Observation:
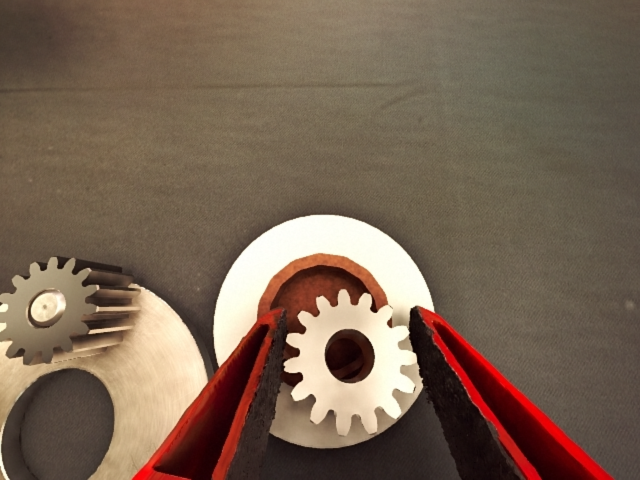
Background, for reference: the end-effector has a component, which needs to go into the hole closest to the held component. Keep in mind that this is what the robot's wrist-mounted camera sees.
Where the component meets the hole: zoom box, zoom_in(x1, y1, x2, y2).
zoom_in(180, 160, 500, 480)
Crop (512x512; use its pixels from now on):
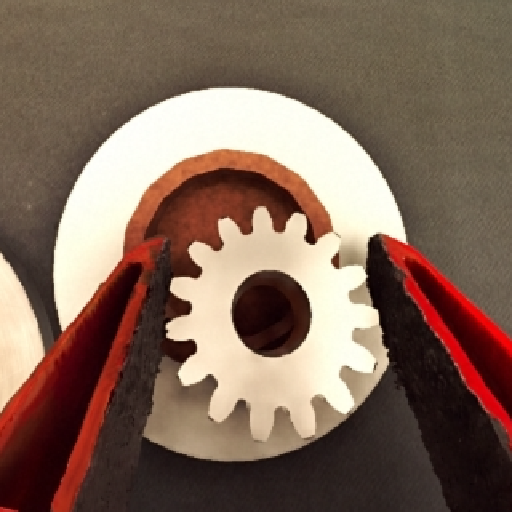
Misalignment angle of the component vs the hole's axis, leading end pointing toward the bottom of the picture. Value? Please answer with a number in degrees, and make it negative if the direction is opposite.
13
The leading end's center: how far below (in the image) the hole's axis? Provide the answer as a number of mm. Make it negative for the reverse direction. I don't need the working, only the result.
14
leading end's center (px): (263, 317)
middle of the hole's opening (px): (229, 255)
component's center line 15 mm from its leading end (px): (267, 314)
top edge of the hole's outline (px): (229, 167)
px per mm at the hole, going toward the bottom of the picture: 3.8
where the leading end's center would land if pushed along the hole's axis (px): (262, 313)
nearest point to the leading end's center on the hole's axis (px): (229, 256)
